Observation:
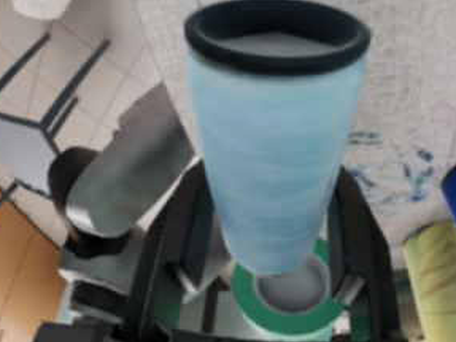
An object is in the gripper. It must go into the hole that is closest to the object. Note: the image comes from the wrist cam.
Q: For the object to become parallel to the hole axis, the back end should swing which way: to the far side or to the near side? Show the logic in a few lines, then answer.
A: If it were straight, the object would be seen about 24° from end-on
It's seen about 33° from end-on
Its back end leans 33 - 24 = 9° to the far side, so its leading end points to the near side
=> Near side
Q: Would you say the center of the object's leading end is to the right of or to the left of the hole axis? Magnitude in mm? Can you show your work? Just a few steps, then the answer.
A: Leading end at (269, 252), hole at (292, 280)
Gap along the axis ≈ 42.3 mm
Pushed straight in, it lands at (272, 282)
Its miss has a component of 20.0 px left
Scale that way ≈ 1.83 px/mm
Offset = 20.0 / 1.83 = 10.9 mm
=> Left, 10.9 mm
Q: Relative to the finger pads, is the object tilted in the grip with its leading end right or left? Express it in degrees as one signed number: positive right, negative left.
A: 0
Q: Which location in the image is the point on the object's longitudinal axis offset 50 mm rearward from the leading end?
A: (271, 177)
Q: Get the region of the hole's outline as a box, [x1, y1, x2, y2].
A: [256, 249, 328, 312]
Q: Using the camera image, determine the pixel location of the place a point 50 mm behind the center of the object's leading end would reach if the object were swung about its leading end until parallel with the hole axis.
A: (265, 193)
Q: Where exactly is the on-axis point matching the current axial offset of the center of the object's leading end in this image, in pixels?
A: (294, 250)
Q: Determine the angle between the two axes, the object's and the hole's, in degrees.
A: 9°
